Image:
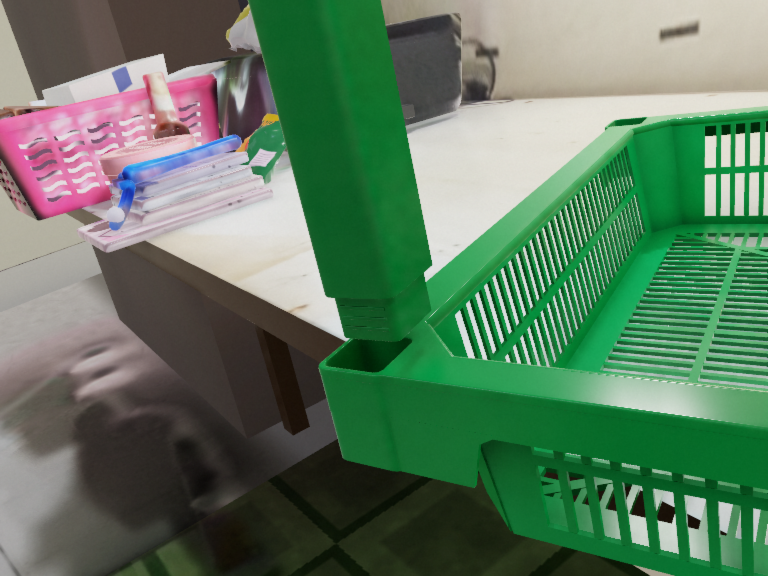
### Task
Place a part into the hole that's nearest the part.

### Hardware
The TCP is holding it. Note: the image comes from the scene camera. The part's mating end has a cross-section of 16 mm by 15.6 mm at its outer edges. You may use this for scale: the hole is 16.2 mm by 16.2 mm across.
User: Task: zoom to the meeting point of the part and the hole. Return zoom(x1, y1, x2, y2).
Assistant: zoom(170, 40, 570, 440)
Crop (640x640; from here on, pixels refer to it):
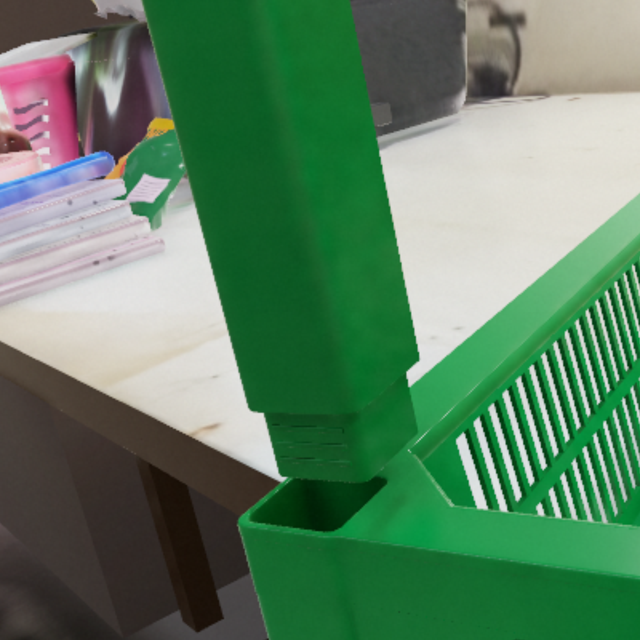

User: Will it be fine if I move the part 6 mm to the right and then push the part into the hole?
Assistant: Not yet. That move goes the wrong way. Shift the part 6 mm to the left. Then slide it straight in.

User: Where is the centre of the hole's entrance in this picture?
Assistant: (318, 500)

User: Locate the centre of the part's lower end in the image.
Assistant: (347, 455)

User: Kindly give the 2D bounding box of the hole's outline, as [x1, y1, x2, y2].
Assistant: [243, 470, 391, 533]

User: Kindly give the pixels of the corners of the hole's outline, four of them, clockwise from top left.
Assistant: (243, 521), (304, 470), (391, 479), (334, 533)

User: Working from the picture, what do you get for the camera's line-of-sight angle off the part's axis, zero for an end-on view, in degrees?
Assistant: 66°

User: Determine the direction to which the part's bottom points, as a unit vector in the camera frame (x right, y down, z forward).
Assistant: [0.21, 0.91, 0.35]

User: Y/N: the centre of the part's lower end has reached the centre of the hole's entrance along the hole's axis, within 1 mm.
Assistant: No

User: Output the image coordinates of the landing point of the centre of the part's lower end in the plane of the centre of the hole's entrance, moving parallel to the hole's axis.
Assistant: (355, 492)

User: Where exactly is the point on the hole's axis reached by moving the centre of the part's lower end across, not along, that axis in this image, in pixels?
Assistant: (309, 463)

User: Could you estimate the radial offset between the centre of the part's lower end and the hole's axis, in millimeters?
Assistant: 6 mm
